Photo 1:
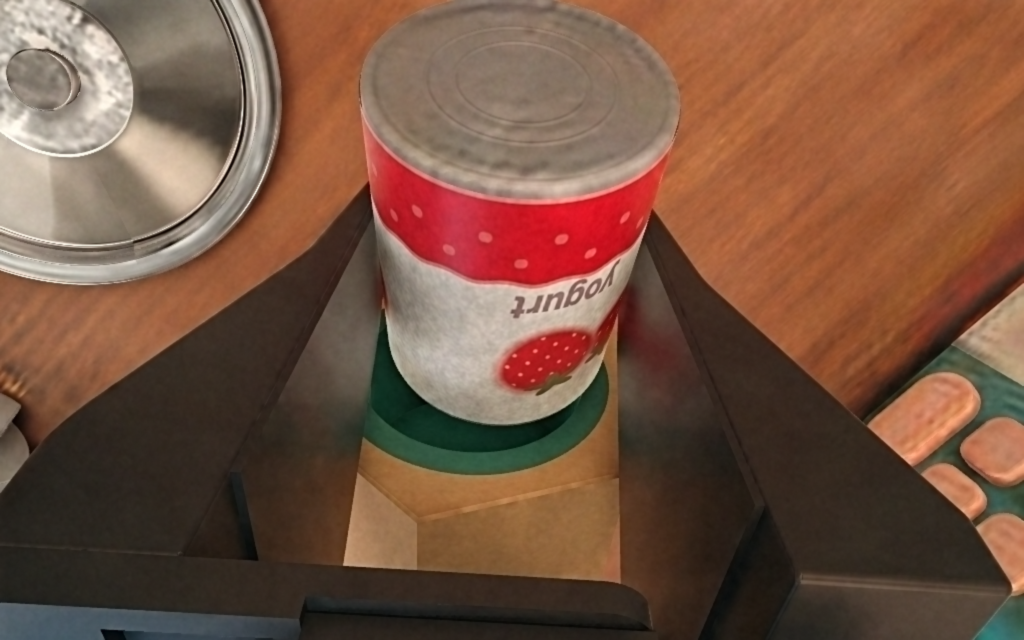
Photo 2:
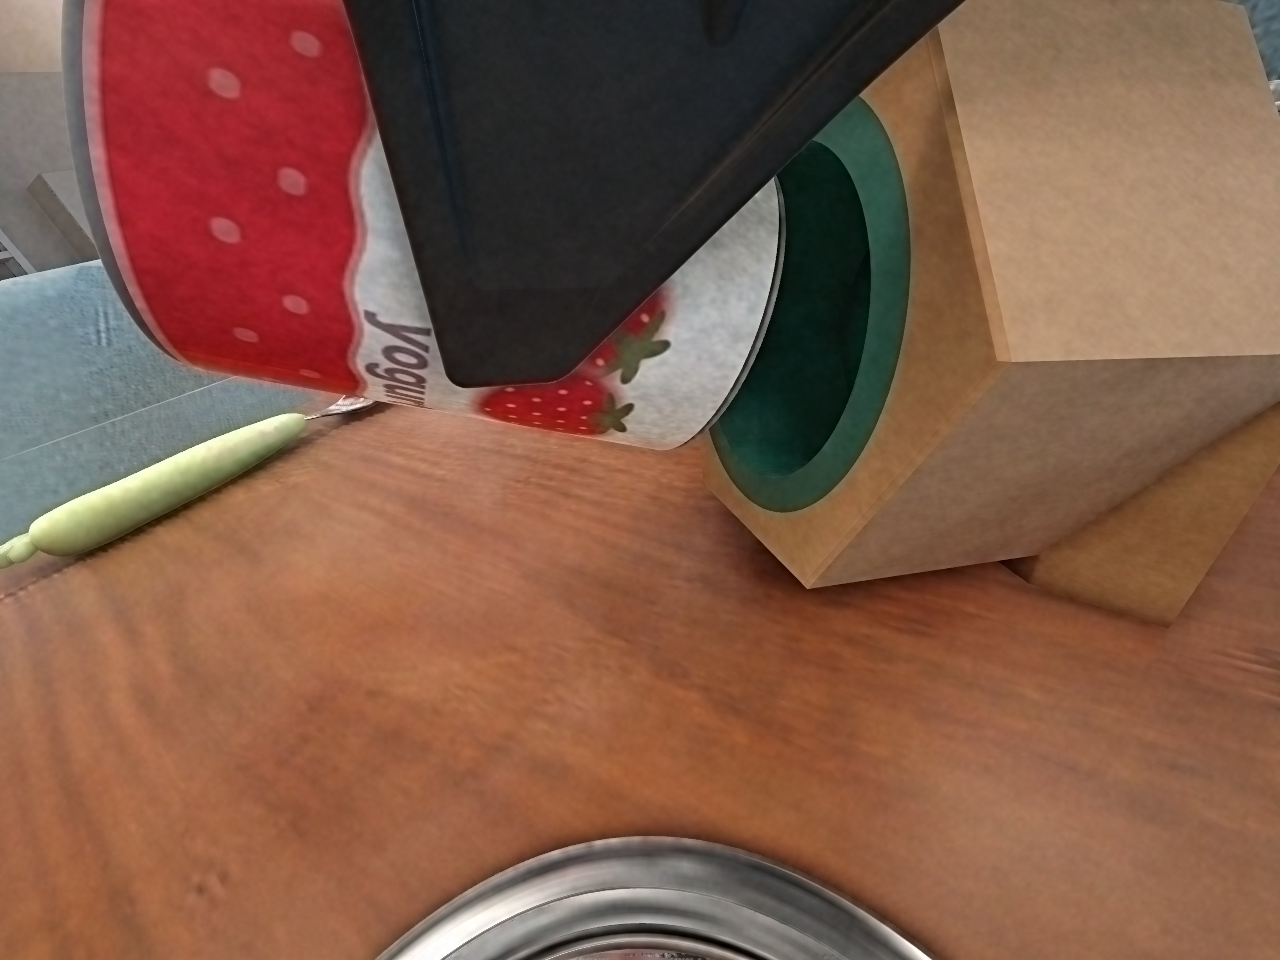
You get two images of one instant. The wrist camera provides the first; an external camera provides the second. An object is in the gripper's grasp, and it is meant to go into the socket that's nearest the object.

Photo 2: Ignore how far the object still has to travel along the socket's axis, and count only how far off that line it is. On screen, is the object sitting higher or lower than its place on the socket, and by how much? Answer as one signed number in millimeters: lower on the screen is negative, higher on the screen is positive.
+1.9 mm
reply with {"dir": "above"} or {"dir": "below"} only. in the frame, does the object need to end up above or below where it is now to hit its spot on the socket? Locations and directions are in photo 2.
{"dir": "below"}
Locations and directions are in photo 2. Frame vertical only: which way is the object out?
Toward the top
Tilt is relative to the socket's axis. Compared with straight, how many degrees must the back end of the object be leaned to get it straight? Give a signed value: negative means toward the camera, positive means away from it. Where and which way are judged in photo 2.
+7°
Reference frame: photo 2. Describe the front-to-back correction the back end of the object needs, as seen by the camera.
Leaning away from the camera
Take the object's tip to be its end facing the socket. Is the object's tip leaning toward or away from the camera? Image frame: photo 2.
It's leaning away from the camera.
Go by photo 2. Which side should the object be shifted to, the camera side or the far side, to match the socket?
The camera side, 4.1 mm.
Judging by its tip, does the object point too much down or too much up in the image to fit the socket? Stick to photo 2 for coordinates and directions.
down
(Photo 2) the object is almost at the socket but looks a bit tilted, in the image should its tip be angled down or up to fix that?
its tip should be angled up.
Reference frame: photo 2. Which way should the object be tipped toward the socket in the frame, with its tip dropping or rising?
rising
